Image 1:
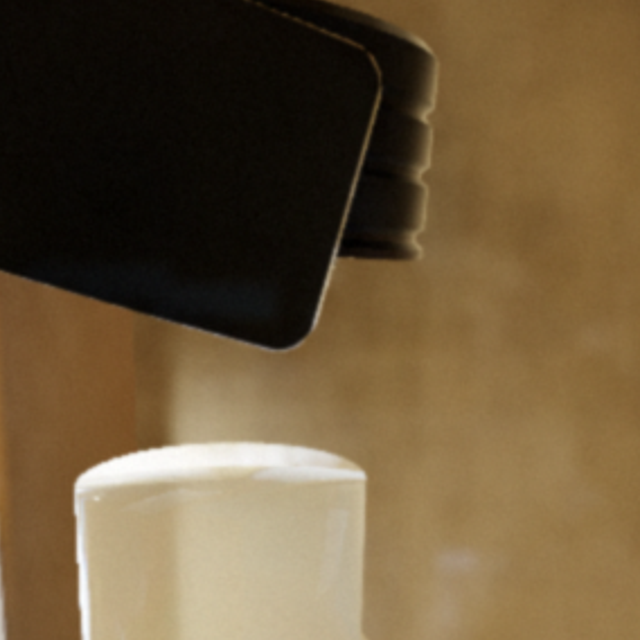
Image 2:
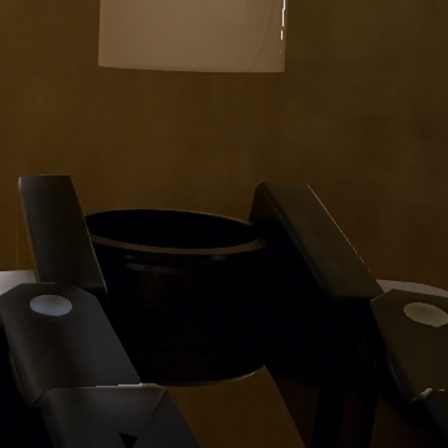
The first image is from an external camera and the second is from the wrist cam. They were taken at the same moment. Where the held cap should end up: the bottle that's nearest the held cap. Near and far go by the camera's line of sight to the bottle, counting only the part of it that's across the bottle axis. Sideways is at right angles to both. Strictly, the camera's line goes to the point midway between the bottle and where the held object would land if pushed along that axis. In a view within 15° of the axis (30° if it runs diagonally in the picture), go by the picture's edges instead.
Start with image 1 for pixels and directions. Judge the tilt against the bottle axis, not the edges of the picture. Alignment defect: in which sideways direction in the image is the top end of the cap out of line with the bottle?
Right
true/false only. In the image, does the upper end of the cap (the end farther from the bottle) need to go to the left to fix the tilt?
true
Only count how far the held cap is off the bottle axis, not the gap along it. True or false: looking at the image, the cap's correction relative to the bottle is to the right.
False
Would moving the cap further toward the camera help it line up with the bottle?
No
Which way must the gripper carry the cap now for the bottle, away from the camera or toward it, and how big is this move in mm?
Away from the camera, 2 mm.
